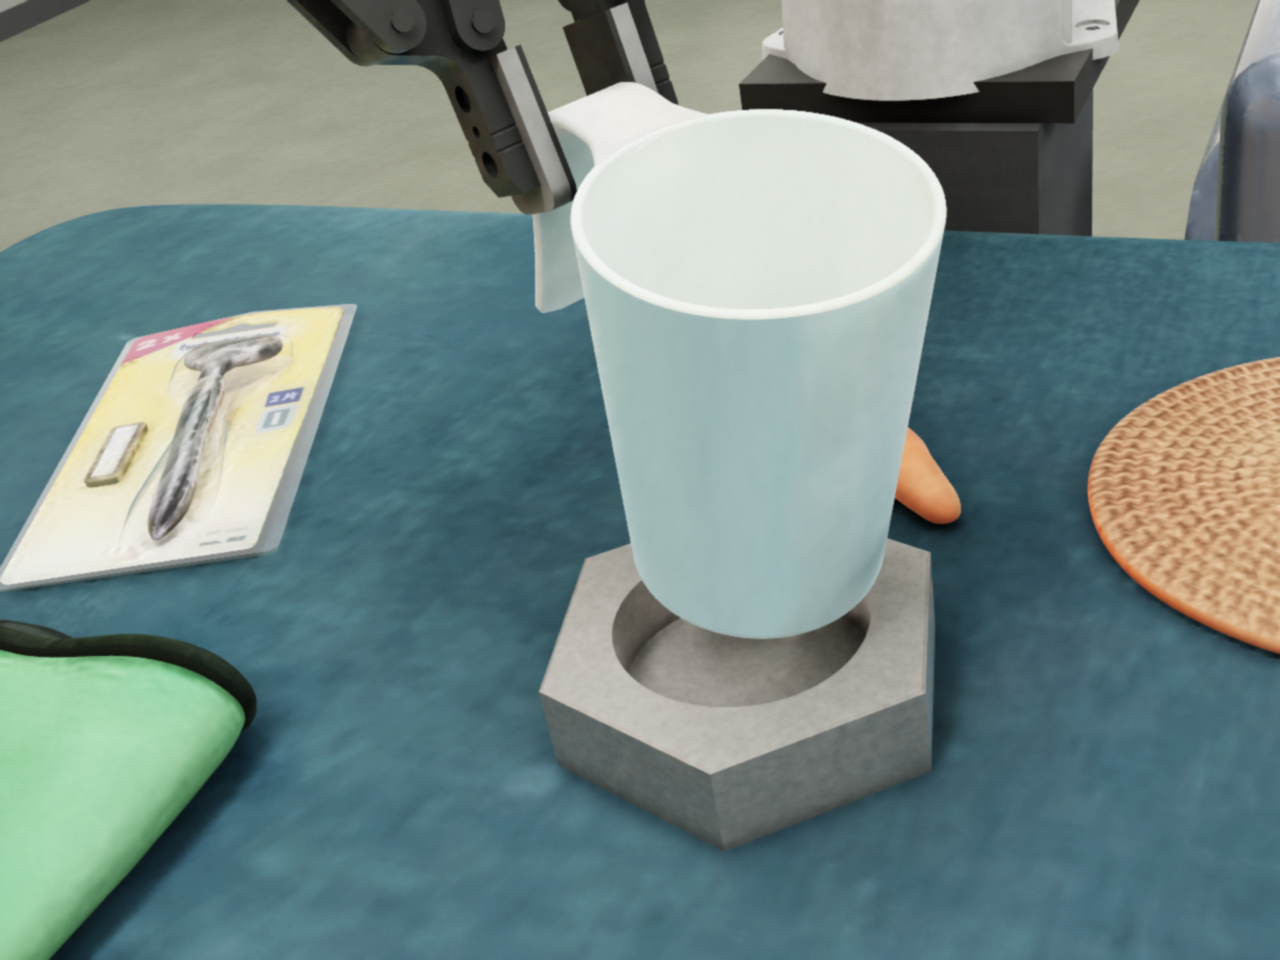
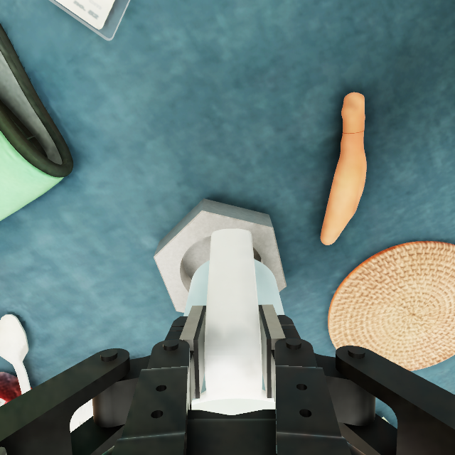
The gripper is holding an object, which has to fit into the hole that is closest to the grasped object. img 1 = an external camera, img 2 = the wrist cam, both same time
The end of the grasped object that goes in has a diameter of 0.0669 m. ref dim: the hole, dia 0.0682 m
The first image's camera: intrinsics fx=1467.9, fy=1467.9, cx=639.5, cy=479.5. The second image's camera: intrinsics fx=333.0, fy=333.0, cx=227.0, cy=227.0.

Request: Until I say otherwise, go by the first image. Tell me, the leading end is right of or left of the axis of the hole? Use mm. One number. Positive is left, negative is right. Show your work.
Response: Leading end at x=757, y=547, hole at x=740, y=618
Gap along the axis ≈ 18.1 mm
Pushed straight in, it lands at x=765, y=602
Its miss has a component of 27.8 px right
Scale that way ≈ 3.8 px/mm
Offset = 27.8 / 3.8 = 7.3 mm
=> -7.3
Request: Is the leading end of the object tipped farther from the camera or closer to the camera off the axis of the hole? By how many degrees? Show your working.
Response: If it were straight, the object would be seen about 54° from end-on
It's seen about 44° from end-on
Its rear end leans 54 - 44 = 10° closer to the camera, so its leading end points farther from the camera
=> 10° farther
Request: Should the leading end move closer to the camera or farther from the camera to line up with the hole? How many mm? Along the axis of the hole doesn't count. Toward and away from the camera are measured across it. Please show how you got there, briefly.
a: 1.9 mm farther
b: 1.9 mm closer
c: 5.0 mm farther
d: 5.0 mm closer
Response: The first image: leading end at x=757, y=547, hole at x=740, y=618
The second image: leading end at x=233, y=284, hole at x=221, y=272
Let g be the gap along the axis, d the offset away from the first image's camera, and s the offset to the right in the first image
s ≈ 7.3 mm
In the first image it looks 17.2 mm out along the axis: 0.78 g + 0.62 d - 0.01 s = 17.2
In the second image it looks 9.5 mm out along the axis: 0.54 g - 0.71 d + 0.45 s = 9.5
Solving: g = 18.1 mm, d = 5.0 mm
=> d
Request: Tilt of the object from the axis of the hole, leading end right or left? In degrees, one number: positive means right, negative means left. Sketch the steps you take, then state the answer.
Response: Leading end at x=757, y=547
50 mm back along its center line: x=757, y=400
If it were straight, that would be at x=733, y=380
The difference has a component of 20.1 px right
At about 4.23 px/mm, that's 20.1 / 4.23 = 4.8 mm
Its rear end leans asin(4.8 / 50) = 6° that way, so its leading end points left
=> -6
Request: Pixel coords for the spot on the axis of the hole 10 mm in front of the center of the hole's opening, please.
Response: x=735, y=588
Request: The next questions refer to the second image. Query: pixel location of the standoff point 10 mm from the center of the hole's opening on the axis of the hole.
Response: x=221, y=279
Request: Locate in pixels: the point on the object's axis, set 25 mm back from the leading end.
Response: x=233, y=311
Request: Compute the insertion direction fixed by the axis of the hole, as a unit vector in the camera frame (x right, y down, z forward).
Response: [-0.01, -0.42, 0.91]
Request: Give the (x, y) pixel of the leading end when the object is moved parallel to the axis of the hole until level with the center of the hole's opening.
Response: x=232, y=272
